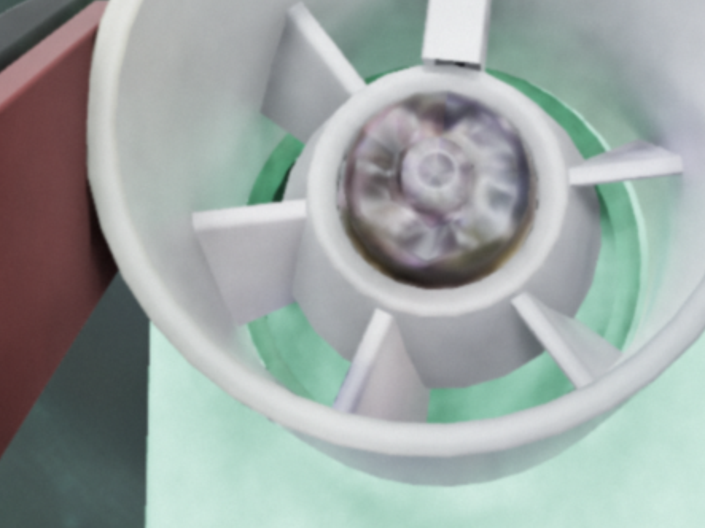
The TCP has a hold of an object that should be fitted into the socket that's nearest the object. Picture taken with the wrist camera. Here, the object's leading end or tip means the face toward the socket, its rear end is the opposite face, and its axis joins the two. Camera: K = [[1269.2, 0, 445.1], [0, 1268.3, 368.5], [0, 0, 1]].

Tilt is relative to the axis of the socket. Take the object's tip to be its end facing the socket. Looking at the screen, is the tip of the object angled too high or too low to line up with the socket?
Too low
